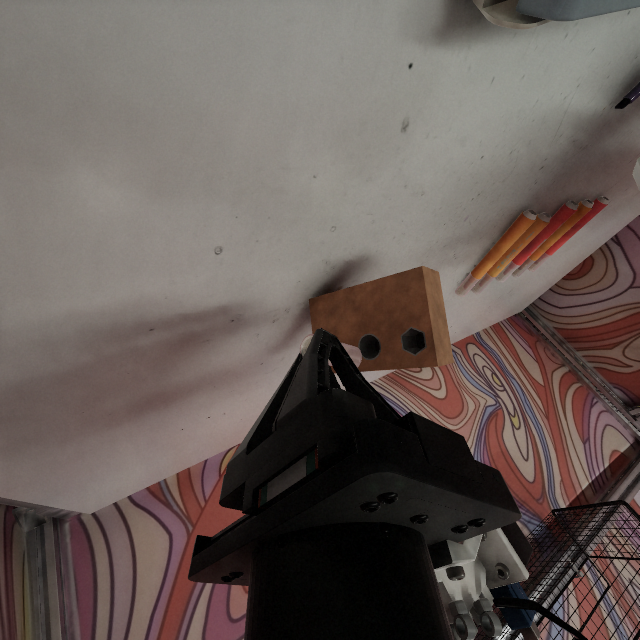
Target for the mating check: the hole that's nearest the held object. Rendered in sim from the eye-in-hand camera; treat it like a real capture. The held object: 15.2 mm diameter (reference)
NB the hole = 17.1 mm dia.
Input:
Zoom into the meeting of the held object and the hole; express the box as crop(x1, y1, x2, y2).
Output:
crop(320, 320, 420, 420)
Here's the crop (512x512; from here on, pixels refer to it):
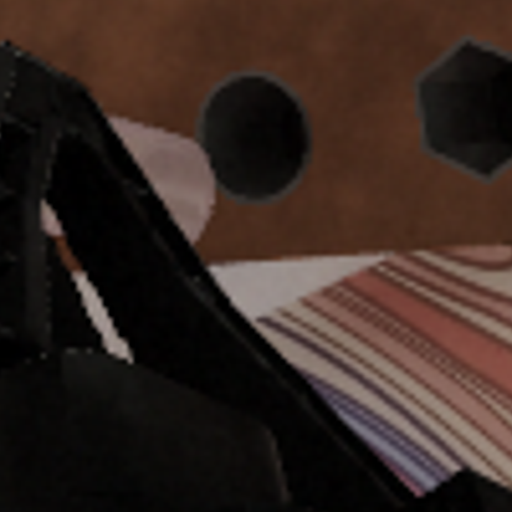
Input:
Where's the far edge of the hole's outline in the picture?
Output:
[201, 143]
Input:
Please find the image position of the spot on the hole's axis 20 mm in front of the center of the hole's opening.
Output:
[170, 144]
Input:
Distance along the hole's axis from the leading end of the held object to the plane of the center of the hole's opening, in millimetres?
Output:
31.0 mm
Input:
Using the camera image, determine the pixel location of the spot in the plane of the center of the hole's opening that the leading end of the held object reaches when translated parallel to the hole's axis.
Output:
[297, 179]
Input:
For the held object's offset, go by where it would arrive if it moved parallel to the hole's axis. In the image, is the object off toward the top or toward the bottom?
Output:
Bottom
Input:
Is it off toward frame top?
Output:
No
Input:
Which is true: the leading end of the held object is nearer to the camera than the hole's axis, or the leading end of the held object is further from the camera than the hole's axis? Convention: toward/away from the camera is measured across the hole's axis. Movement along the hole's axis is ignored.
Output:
Nearer
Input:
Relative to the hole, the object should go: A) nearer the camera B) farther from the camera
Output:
B
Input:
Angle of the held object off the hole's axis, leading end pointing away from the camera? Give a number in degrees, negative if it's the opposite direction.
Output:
-6
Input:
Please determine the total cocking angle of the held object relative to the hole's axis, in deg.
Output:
16 deg
